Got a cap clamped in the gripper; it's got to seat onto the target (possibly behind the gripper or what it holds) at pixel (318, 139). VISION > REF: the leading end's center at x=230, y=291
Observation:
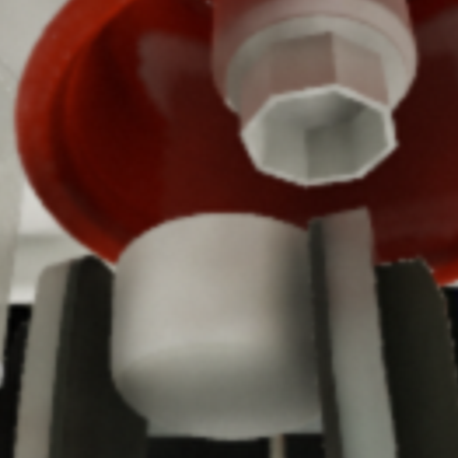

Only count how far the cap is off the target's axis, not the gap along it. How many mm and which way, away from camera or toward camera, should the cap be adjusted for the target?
4 mm away from the camera.
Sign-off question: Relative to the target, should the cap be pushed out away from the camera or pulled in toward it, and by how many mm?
Out away from the camera, 4 mm
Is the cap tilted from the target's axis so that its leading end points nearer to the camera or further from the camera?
Further
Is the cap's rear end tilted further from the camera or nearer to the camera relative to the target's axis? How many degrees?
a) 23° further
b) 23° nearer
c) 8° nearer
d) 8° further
c
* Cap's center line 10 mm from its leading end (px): x=228, y=354
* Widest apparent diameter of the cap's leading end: 234 px
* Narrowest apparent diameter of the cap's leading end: 135 px
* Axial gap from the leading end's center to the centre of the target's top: 29 mm
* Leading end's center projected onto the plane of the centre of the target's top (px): x=234, y=127
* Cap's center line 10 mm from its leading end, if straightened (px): x=229, y=359
